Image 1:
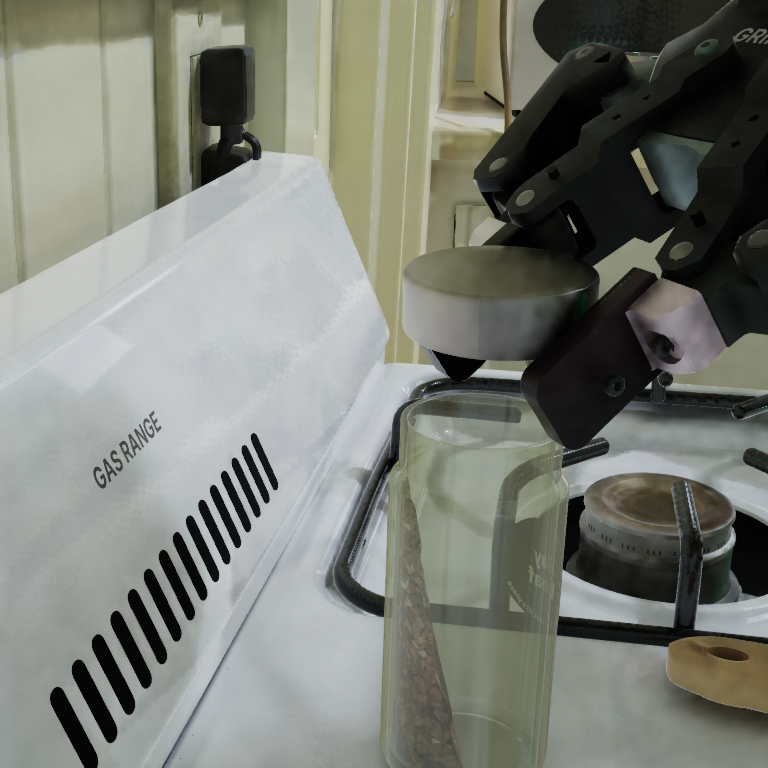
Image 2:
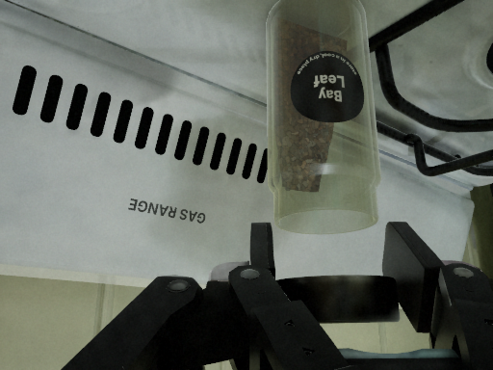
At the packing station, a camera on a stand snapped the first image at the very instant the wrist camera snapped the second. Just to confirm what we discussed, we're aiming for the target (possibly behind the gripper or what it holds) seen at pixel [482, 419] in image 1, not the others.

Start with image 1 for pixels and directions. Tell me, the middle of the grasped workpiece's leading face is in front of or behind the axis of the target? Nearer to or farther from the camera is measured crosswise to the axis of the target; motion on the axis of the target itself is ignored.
Behind

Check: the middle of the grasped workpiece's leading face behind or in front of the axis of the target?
Behind

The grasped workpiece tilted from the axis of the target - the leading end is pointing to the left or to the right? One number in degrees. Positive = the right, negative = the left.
1

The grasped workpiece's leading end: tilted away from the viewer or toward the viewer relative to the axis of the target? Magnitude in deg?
Away, 2 deg

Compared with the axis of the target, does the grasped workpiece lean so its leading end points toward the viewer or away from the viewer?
Away
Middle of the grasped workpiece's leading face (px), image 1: [498, 329]
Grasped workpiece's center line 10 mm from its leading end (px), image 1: [500, 286]
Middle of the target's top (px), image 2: [325, 223]
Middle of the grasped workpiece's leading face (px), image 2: [330, 281]
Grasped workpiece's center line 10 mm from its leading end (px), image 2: [332, 310]
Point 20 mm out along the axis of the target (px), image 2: [328, 278]
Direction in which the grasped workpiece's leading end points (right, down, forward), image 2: [-0.02, -0.96, 0.29]
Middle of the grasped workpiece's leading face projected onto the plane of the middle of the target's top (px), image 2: [327, 221]
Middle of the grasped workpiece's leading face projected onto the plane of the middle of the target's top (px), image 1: [493, 417]

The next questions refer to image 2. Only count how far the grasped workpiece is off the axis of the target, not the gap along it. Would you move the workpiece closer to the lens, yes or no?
No

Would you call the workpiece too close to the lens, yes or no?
Yes
